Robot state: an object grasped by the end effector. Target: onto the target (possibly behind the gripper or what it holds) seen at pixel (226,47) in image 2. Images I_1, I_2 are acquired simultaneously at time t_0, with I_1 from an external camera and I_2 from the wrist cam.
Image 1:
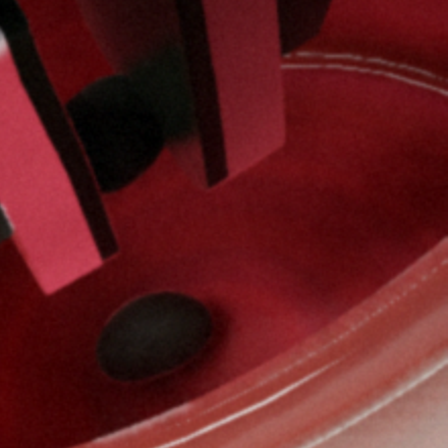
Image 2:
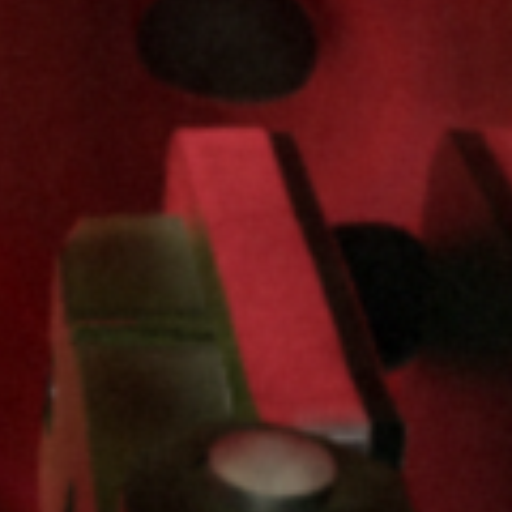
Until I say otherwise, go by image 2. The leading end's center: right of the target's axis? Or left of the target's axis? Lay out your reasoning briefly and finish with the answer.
Leading end at [348, 281], target at [226, 47]
Gap along the axis ≈ 34.1 mm
Pushed straight on, it lands at [300, 95]
Its miss has a component of 62.3 px right
Scale that way ≈ 15.29 px/mm
Offset = 62.3 / 15.29 = 4.1 mm
Final answer: Right
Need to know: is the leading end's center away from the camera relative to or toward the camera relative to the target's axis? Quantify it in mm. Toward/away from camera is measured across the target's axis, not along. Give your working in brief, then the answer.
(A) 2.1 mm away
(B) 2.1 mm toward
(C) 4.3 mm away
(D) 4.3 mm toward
Image 2: leading end at [348, 281], target at [226, 47]
Image 1: leading end at [110, 146], target at [141, 323]
Let g be the gap along the axis, d the offset away from image 2's camera, and s the offset to the right in image 2
s ≈ 4.1 mm
In image 2 it looks 14.2 mm out along the axis: 0.3 g + 0.95 d - 0.03 s = 14.2
In image 1 it looks 14.2 mm out along the axis: 0.49 g - 0.83 d + 0.27 s = 14.2
Solving: g = 34.0 mm, d = 4.3 mm
Final answer: C
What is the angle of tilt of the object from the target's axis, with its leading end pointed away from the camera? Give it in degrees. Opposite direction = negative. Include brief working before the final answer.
If it were straight, the object would be seen about 22° from end-on
It's seen about 27° from end-on
Its tail end leans 27 - 22 = 5° away from the camera, so its leading end points toward the camera
Final answer: -5
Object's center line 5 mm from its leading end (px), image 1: [96, 117]
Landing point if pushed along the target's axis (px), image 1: [200, 316]
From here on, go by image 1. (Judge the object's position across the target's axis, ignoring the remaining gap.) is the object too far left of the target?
no
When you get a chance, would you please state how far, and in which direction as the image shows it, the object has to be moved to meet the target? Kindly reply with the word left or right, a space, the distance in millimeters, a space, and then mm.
left 5.3 mm
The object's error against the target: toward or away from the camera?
Toward
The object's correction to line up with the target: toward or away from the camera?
Away
